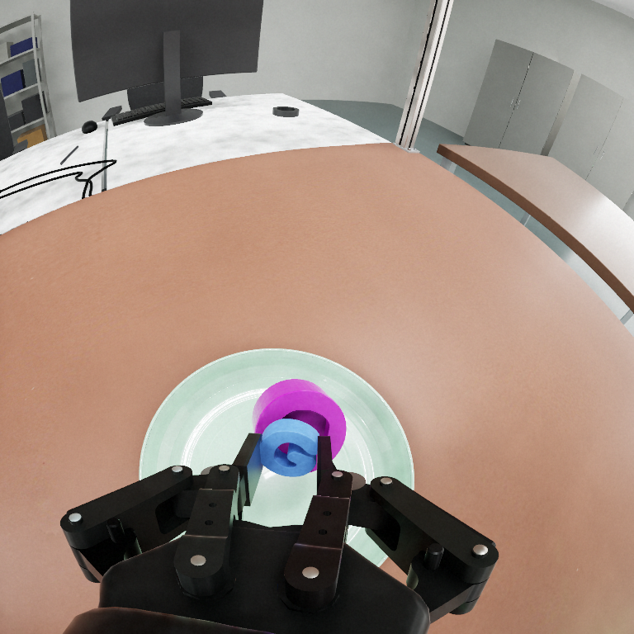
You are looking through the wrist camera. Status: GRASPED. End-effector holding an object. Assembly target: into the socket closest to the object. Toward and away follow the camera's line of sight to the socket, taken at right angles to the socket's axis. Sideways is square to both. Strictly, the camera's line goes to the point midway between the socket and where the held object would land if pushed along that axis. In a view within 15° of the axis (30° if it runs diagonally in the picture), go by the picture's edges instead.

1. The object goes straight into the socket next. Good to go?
No. Swing the object's tail end 17.3 deg to the right and 4.4 deg nearer to the camera, pivoting on its leading end. Move the object 7.5 mm to the right and 3.2 mm further from the camera. Then slide it straight in.
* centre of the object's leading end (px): x=290, y=441
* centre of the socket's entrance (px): x=302, y=434
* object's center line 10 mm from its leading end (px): x=288, y=452
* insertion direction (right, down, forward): [-0.25, -0.05, 0.97]
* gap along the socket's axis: 7.6 mm
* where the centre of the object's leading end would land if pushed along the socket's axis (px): x=288, y=435
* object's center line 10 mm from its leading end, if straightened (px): x=293, y=449
